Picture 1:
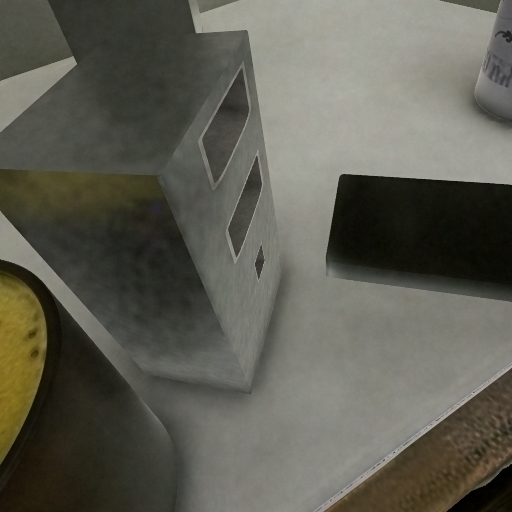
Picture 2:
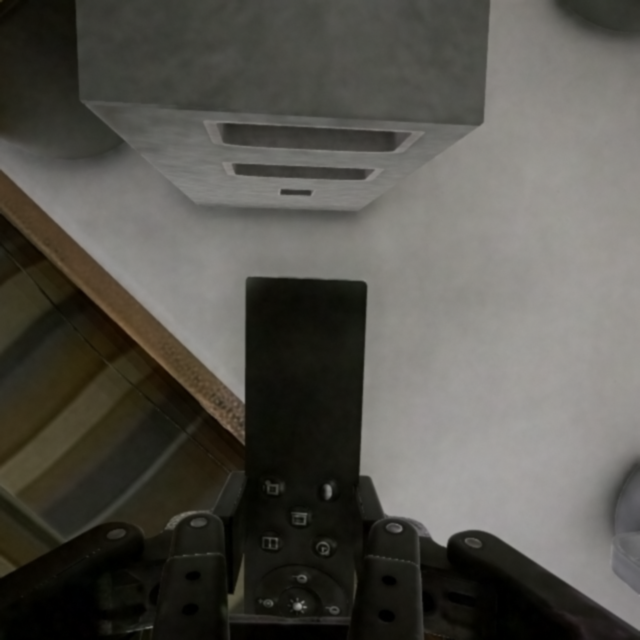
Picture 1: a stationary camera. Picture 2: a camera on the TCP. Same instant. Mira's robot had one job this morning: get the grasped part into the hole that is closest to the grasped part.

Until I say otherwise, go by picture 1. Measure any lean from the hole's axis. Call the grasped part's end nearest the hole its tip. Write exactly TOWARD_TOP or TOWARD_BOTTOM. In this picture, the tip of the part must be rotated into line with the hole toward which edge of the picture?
TOWARD_BOTTOM

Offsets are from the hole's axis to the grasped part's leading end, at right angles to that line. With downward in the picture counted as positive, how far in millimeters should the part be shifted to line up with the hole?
-5.3 mm

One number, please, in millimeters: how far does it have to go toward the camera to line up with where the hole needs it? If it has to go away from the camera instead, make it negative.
+9.6 mm

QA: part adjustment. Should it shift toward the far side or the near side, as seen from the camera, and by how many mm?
Near side, 9.6 mm
